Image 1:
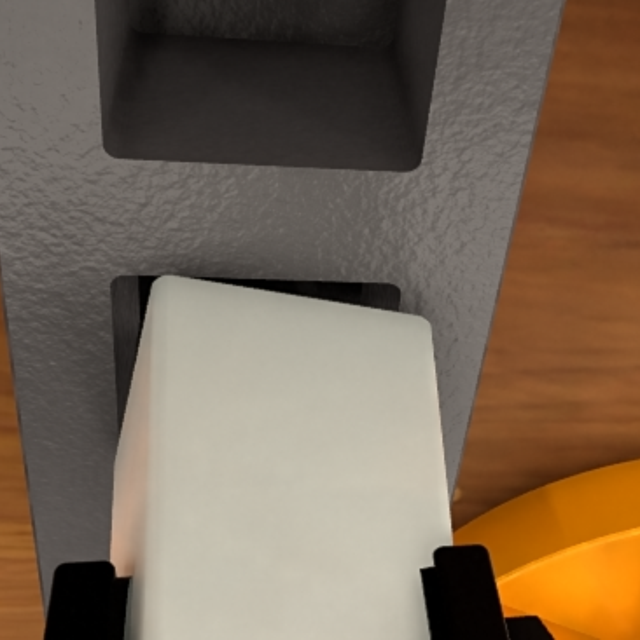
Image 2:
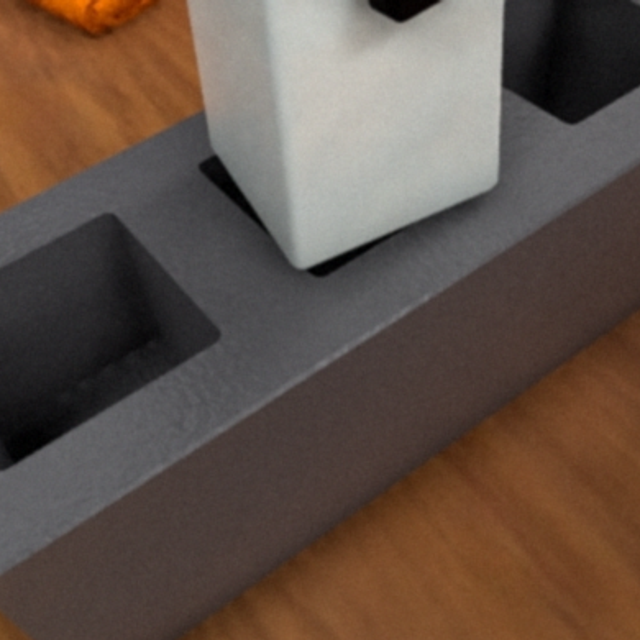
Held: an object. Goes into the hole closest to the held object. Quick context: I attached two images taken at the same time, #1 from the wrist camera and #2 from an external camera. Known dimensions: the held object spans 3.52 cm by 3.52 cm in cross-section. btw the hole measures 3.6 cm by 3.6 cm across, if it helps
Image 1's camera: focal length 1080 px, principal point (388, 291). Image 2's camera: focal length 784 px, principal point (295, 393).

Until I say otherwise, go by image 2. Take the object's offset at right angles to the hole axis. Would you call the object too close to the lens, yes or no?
Yes
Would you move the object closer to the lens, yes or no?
No
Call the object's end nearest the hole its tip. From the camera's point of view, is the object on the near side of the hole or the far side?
The near side.
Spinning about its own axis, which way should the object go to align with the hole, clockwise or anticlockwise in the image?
It should go anticlockwise.
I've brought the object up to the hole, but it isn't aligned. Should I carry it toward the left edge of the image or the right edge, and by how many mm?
The left edge, 1.1 mm
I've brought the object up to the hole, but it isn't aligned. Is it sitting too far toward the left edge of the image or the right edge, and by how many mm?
The right edge, 1.1 mm
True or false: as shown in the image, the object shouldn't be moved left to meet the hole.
False
